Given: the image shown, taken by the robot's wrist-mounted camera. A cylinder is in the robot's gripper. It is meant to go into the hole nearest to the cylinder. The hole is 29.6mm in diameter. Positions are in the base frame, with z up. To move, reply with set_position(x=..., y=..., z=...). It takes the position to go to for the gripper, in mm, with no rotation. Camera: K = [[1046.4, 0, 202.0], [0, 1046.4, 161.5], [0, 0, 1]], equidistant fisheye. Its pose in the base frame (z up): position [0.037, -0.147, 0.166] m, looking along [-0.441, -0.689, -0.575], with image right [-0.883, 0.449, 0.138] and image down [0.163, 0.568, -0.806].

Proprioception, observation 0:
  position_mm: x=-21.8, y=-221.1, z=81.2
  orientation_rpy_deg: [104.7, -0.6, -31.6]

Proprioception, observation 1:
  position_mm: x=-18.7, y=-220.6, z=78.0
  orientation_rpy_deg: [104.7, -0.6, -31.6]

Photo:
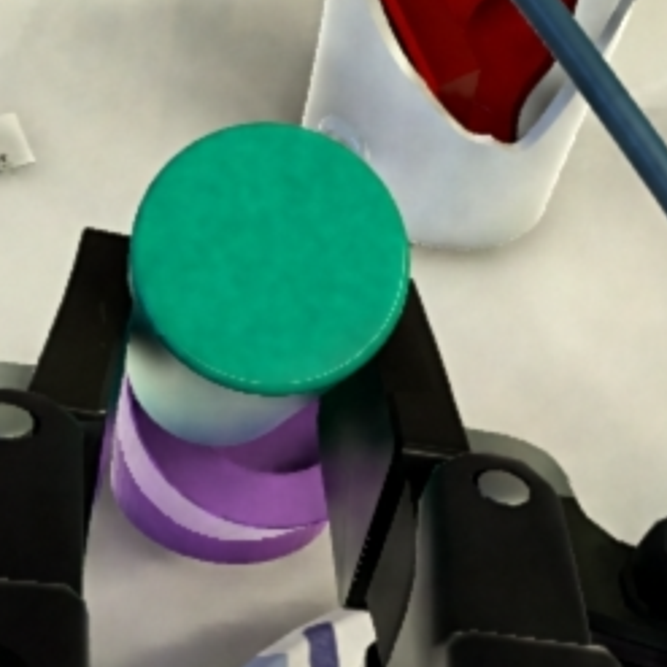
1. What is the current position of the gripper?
x=-18.7, y=-220.6, z=78.0
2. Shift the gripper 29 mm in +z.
set_position(x=-18.7, y=-220.6, z=107.0)
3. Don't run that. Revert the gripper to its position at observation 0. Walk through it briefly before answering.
Now at x=-18.7, y=-220.6, z=78.0
Move by x=-3.1, y=-0.5, z=3.2
x: -18.7 - 3.1 = -21.8
y: -220.6 - 0.5 = -221.1
z: 78.0 + 3.2 = 81.2
Final answer: set_position(x=-21.8, y=-221.1, z=81.2)
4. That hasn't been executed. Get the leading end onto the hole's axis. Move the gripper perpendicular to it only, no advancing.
set_position(x=-26.6, y=-214.2, z=76.8)
